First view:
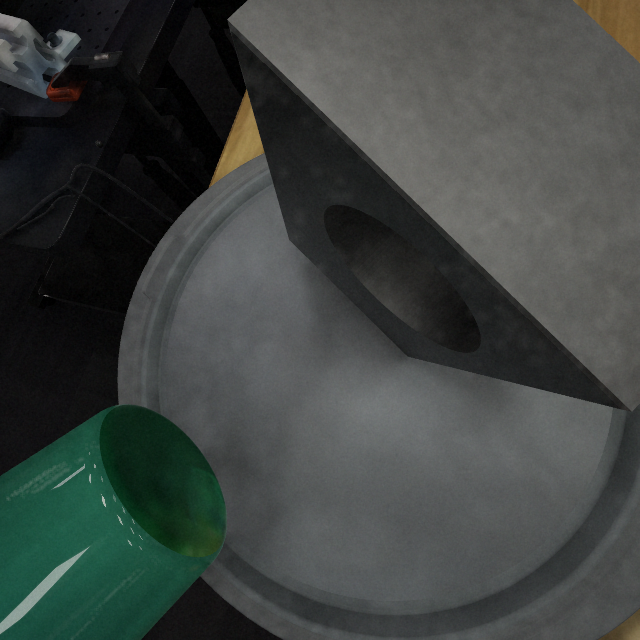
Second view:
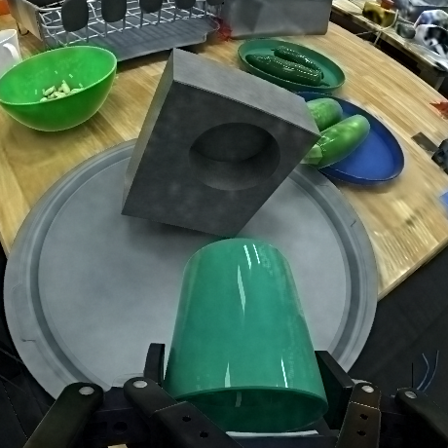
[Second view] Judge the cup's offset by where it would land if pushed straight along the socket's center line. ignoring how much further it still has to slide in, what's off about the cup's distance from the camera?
it's too close
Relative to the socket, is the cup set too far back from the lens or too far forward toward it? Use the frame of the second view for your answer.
Too far forward toward the lens, 3.6 mm.
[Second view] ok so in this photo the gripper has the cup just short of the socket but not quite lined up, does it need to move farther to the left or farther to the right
farther to the right
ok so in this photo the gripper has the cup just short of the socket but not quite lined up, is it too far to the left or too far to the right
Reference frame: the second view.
too far to the left
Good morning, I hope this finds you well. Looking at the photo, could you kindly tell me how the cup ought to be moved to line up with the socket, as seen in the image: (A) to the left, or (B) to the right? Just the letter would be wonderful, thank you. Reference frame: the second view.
B
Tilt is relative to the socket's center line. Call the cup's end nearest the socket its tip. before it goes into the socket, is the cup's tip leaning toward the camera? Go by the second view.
no
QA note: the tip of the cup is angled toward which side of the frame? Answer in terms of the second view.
Right
